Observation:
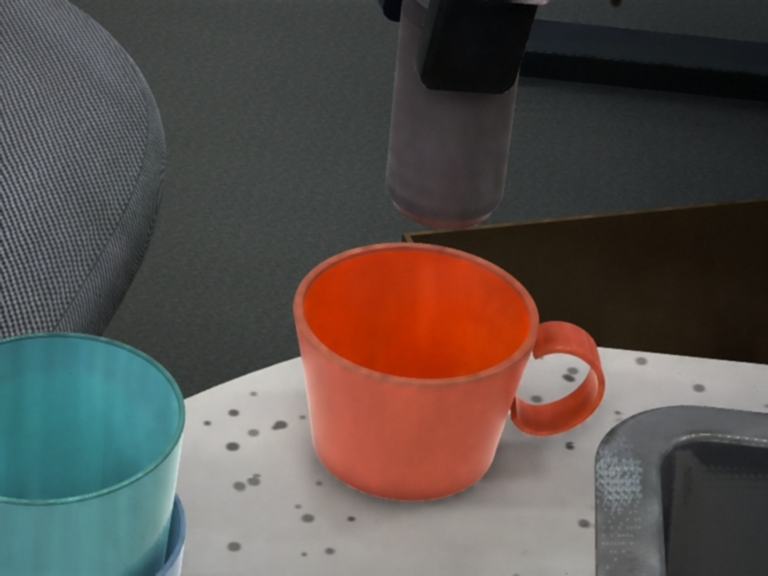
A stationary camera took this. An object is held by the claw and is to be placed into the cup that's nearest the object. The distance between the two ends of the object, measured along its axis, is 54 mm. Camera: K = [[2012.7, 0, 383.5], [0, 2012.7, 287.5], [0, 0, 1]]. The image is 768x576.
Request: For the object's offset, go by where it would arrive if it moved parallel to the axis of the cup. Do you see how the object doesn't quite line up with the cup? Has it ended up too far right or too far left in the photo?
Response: It's ended up too far right.

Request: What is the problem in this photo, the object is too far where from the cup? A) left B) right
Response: B

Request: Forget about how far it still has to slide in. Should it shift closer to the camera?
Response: Yes
